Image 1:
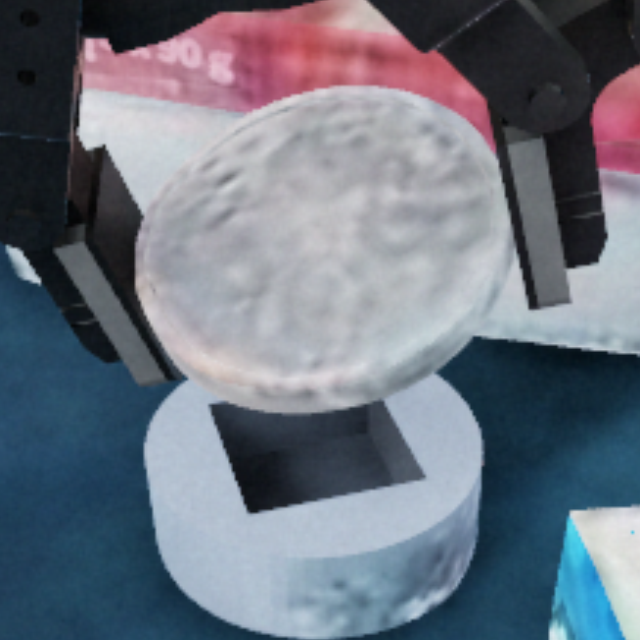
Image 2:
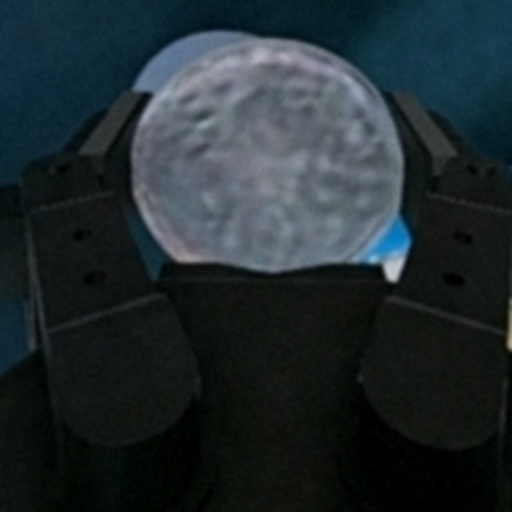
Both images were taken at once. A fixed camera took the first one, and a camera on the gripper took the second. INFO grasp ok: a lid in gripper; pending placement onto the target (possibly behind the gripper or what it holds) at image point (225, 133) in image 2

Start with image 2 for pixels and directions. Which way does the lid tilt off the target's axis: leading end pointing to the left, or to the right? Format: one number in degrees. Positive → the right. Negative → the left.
13
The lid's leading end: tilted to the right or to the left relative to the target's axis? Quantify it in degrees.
13° right
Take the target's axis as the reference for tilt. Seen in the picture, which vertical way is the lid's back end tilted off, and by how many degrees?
Down, 20°
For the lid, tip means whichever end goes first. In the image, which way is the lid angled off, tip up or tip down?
Tip up
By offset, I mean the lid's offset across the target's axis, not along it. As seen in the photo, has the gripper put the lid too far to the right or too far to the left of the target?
It has put it too far to the right.
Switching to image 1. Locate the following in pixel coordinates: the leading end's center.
[323, 253]
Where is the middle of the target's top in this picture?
[312, 438]
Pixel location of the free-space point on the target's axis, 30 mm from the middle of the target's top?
[307, 294]
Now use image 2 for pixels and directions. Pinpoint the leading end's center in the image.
[266, 160]
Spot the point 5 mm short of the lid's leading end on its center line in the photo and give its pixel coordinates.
[266, 174]
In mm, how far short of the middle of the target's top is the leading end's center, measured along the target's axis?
37.4 mm
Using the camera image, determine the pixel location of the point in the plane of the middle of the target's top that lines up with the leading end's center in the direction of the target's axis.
[234, 130]
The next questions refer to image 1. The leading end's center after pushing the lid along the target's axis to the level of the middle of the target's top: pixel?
[327, 436]
